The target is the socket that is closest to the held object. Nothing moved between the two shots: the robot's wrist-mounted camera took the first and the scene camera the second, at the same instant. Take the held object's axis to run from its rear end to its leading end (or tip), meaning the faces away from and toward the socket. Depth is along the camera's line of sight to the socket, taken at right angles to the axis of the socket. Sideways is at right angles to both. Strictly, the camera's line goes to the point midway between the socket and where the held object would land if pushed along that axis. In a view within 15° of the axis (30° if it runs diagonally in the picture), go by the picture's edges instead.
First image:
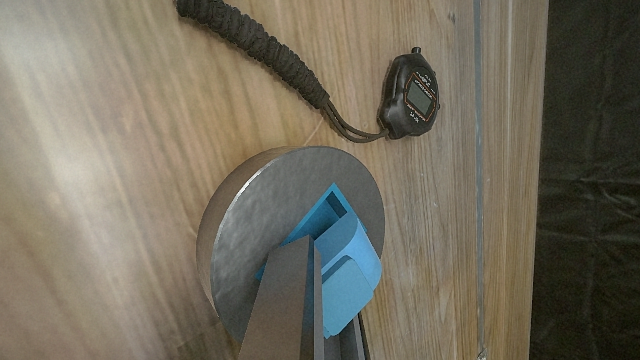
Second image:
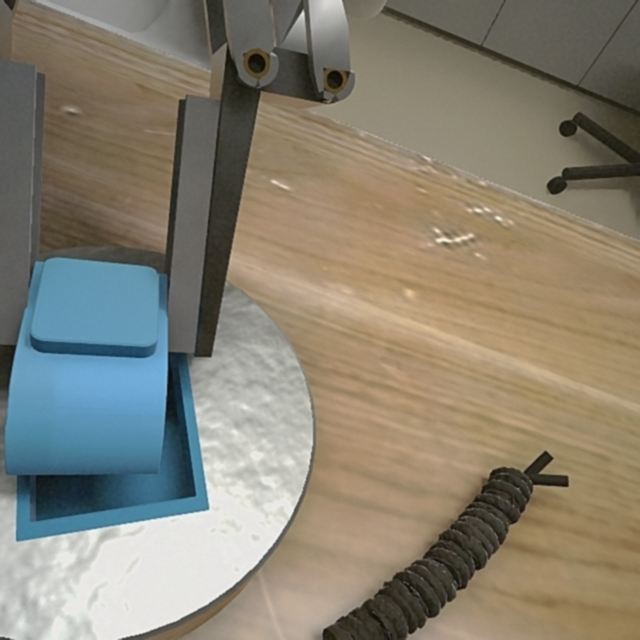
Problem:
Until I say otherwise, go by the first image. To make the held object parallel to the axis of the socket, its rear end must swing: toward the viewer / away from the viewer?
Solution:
away
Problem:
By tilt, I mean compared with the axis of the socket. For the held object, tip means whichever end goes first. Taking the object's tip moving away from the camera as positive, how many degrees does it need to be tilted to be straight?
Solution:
-5°
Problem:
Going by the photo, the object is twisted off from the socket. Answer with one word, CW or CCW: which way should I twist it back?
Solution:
CCW
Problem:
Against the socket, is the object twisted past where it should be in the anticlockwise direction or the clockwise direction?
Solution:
clockwise
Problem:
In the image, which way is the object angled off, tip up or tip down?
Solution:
Tip up
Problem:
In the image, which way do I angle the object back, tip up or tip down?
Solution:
Tip down
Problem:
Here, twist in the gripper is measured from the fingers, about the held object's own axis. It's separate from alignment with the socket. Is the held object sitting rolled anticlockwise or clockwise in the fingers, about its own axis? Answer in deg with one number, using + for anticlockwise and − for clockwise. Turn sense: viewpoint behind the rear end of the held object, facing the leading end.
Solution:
-1
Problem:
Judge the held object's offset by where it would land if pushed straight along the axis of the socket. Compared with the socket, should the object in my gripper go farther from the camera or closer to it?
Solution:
It should go closer to the camera.
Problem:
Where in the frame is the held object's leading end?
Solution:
(329, 261)
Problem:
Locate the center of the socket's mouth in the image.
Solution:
(319, 249)
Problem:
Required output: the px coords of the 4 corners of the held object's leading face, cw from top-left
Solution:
(276, 273), (349, 210), (372, 251), (308, 313)
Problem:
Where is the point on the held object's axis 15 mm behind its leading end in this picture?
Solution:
(345, 275)
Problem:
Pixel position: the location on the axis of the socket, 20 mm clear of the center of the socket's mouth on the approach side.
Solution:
(345, 263)
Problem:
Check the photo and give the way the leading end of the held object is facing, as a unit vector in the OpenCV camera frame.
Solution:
[-0.48, -0.16, 0.86]
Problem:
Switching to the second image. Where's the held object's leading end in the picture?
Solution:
(93, 388)
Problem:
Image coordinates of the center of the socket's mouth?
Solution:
(110, 407)
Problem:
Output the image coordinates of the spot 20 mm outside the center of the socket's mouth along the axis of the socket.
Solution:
(109, 368)
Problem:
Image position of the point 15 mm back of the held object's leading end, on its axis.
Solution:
(95, 349)
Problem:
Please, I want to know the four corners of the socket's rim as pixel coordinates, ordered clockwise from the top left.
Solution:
(30, 325), (171, 318), (196, 496), (29, 522)
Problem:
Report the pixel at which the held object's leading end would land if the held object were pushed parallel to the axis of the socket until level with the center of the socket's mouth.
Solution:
(94, 401)
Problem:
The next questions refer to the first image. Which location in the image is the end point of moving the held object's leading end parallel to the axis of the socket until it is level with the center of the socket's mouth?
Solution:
(320, 256)
